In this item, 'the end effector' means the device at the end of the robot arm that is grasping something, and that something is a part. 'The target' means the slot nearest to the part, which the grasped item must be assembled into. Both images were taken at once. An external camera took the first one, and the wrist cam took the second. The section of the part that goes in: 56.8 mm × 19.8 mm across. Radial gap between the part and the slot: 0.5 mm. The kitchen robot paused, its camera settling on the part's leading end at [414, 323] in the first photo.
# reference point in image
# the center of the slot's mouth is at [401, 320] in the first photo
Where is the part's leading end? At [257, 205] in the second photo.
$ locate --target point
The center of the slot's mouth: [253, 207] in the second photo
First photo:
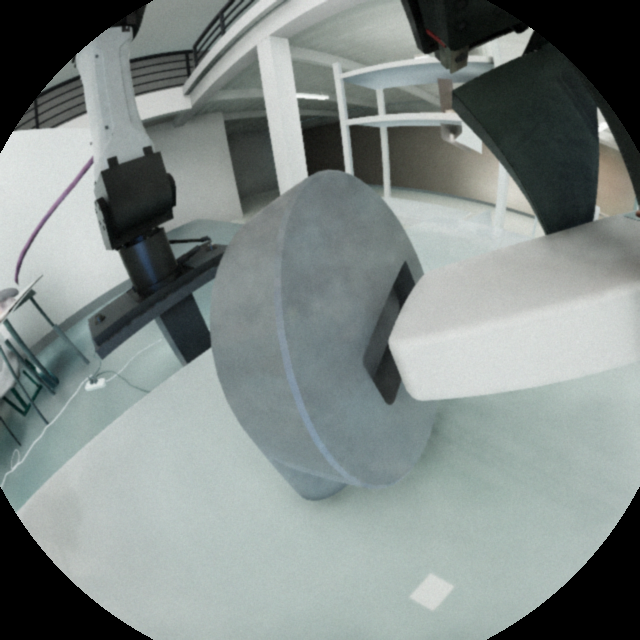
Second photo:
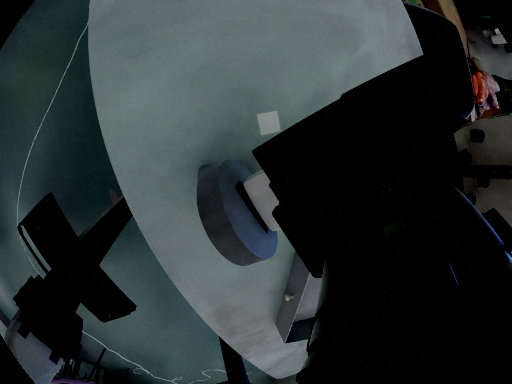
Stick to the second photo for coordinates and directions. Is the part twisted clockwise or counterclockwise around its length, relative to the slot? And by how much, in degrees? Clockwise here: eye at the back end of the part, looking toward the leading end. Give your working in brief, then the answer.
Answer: Across its leading end, its midline runs from [244, 182] to [270, 226]
Matched to the slot, that would run from [243, 184] to [270, 224]
So it's rolled about 9° clockwise
Final answer: clockwise, 9 degrees
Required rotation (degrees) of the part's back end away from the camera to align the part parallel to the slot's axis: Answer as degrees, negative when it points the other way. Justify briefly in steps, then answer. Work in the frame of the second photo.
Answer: If it were straight, the part would be seen about 69° from end-on
It's seen about 68° from end-on
Its back end leans 69 - 68 = 1° toward the camera, so its leading end points away from the camera
Final answer: 1
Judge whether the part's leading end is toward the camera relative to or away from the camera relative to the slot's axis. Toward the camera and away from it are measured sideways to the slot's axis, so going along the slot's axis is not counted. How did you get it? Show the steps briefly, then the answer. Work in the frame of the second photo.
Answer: The second photo: leading end at [257, 205], slot at [253, 207]
The first photo: leading end at [414, 323], slot at [401, 320]
Let g be the gap along the axis, d the offset away from the second photo's camera, and s the offset downward in the second photo
s ≈ 0.3 mm
In the second photo it looks 4.7 mm out along the axis: 0.93 g + 0.38 d = 4.7
In the first photo it looks 1.8 mm across the axis (down is positive): 0.99 d + 0.1 s = 1.8
Solving: g = 4.3 mm, d = 1.8 mm
Final answer: away
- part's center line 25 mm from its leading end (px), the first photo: [491, 305]
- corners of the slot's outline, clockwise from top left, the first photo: [404, 257], [421, 300], [390, 413], [359, 357]
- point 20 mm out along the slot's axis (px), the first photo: [461, 307]
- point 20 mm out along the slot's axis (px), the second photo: [271, 198]
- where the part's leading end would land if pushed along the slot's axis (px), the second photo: [254, 207]
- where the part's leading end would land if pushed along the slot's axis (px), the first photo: [402, 325]
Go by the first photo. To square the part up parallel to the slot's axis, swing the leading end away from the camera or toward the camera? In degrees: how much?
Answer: 0 degrees
